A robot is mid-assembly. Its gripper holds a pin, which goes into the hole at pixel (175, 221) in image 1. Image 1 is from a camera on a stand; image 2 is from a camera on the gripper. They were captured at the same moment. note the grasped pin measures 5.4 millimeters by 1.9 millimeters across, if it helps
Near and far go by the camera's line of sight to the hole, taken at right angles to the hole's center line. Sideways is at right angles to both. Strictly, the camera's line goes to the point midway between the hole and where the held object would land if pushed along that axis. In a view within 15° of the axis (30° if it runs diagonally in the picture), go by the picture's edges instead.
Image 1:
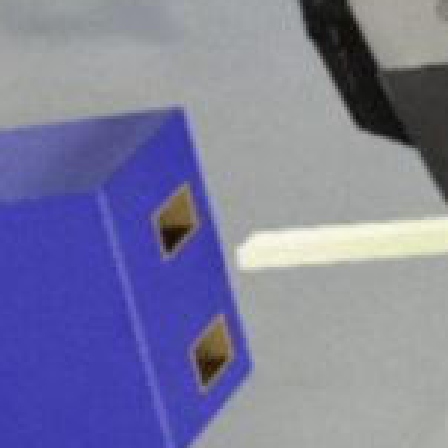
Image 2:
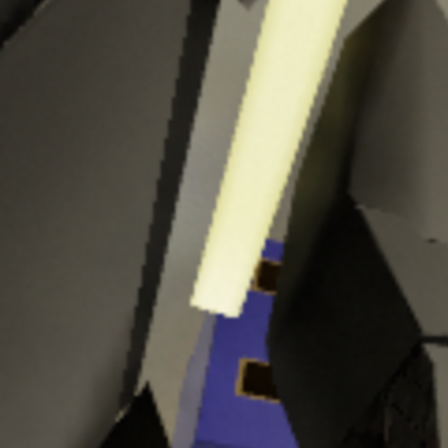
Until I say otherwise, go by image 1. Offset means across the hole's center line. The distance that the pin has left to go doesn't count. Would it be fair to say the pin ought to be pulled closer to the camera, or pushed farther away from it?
pulled

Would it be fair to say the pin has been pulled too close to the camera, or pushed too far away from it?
pushed

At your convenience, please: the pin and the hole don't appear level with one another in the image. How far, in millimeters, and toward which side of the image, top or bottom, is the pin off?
Toward the bottom, 3.6 mm
